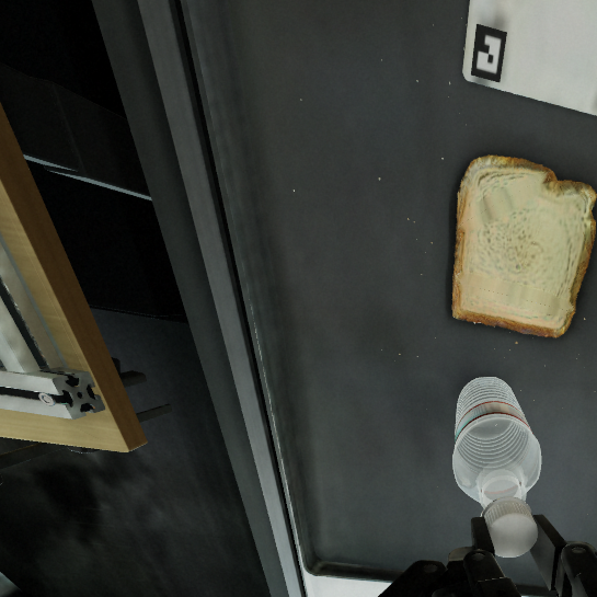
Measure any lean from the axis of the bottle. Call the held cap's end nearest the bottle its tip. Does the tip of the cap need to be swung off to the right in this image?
Yes.

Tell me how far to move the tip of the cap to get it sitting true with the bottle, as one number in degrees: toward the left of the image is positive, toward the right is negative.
-6.4°

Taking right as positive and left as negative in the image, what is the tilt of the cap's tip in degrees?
-6.4°

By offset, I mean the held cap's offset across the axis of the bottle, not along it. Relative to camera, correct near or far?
Near

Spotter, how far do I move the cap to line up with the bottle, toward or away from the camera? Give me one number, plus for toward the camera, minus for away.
+1.2 mm
